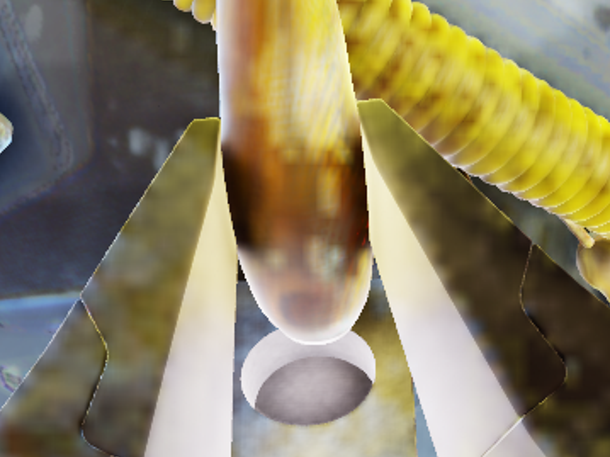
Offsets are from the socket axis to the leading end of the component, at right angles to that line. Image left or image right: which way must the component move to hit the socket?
Image left

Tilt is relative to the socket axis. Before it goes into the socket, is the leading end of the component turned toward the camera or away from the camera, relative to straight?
toward

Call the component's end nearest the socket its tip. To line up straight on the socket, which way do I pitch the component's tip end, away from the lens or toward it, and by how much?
Away from the lens, 5°

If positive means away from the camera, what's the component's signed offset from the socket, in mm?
+8.6 mm

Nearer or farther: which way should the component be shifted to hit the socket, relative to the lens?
Nearer

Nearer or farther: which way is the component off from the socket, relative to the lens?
Farther
